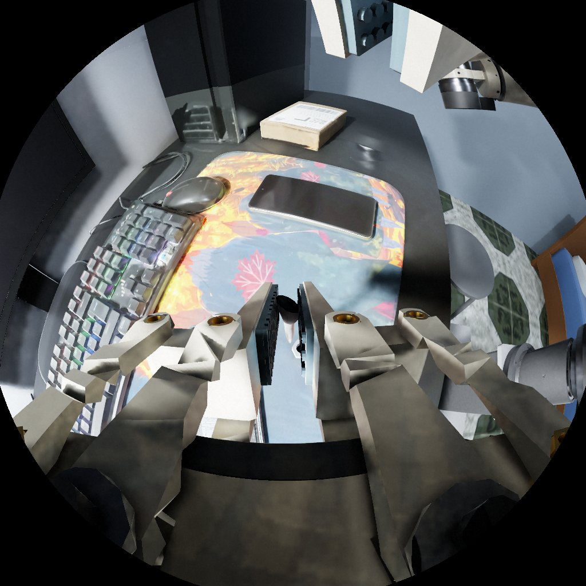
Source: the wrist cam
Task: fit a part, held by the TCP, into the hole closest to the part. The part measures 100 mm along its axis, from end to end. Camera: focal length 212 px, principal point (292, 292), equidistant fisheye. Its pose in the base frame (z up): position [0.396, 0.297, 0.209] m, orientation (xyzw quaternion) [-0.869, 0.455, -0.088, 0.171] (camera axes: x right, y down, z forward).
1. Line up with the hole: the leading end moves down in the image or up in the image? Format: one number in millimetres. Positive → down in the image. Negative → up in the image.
6.1
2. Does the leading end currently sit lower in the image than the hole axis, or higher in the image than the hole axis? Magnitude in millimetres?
6.1 mm higher
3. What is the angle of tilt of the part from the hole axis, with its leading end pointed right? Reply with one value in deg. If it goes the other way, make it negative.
-0.3
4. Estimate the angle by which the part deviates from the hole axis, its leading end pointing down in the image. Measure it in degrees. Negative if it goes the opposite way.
-0.3
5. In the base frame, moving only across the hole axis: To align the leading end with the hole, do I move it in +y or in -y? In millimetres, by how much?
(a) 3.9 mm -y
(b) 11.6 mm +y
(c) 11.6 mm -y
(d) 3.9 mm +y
c
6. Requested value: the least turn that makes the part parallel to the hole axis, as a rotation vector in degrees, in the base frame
[0, 0, 0]
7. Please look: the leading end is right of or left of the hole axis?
left
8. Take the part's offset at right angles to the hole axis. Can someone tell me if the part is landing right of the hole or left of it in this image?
It's landing left of it.
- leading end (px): (290, 341)
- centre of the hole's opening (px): (301, 348)
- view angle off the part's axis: 8.9°
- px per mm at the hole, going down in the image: 1.1
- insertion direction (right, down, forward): [0.00, 0.38, 0.93]
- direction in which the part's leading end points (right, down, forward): [0.00, 0.37, 0.93]
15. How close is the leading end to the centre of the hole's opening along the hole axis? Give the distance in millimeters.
Unclear from nearly end-on: about 0 to 16 mm. A look from the side would settle it.
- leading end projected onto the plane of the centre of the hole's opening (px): (290, 341)
